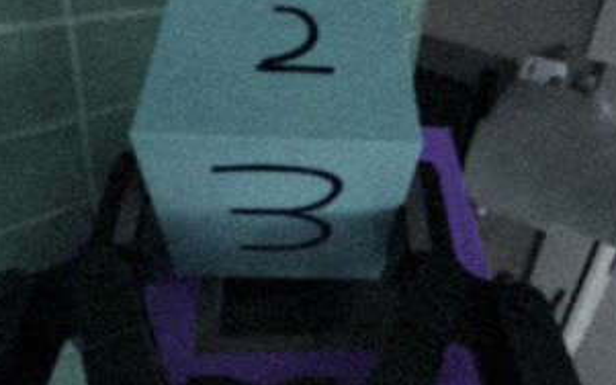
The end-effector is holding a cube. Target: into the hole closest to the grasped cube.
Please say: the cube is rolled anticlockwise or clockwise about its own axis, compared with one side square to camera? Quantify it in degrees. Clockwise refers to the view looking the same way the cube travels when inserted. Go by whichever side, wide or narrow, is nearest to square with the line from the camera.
clockwise, 2°

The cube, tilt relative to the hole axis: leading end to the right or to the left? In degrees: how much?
left, 1°

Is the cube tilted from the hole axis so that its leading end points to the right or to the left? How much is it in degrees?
left, 1°

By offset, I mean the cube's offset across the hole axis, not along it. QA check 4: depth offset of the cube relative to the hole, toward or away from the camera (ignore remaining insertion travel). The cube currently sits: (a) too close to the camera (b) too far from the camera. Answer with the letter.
b

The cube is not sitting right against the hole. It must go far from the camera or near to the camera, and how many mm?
Near to the camera, by 15 mm.

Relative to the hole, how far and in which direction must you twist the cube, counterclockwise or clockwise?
Twist it 2° counterclockwise.
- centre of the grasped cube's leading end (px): (282,188)
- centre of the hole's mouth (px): (318,230)
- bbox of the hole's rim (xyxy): [212, 151, 432, 335]
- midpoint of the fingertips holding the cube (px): (280,158)
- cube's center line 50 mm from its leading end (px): (282,88)
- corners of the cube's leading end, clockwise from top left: (205,114), (365,120), (378,280), (176,276)
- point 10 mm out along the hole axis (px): (319,214)
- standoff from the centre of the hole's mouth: 5 mm
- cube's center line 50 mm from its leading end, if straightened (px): (279,84)
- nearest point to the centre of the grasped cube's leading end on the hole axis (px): (318,223)
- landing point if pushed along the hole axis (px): (282,196)
